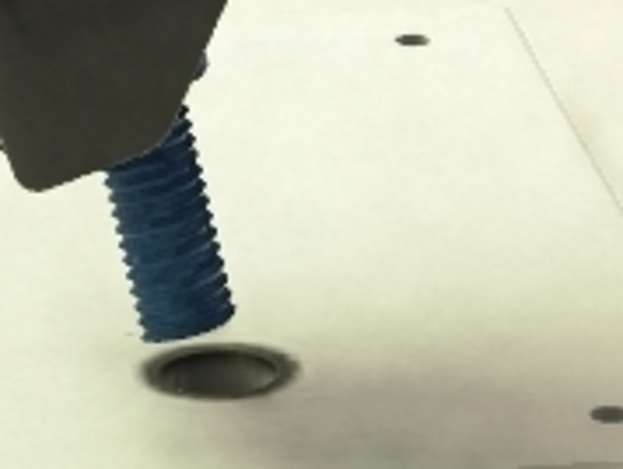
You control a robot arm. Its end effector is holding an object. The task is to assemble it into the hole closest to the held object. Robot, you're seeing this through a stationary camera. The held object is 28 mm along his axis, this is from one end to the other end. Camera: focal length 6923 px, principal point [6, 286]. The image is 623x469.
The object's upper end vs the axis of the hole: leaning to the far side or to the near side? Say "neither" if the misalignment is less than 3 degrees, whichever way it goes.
far side

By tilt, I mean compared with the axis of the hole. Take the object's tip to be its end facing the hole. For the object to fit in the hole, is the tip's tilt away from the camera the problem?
No

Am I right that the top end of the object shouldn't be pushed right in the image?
No

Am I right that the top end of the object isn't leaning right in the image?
Yes

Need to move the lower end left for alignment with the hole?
no

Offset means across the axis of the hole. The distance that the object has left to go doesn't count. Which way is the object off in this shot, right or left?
It's off to the left.
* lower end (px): [189, 328]
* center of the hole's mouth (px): [218, 371]
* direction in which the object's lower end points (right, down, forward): [0.22, 0.95, 0.20]
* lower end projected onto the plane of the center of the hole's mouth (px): [190, 375]
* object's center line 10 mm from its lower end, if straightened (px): [188, 211]
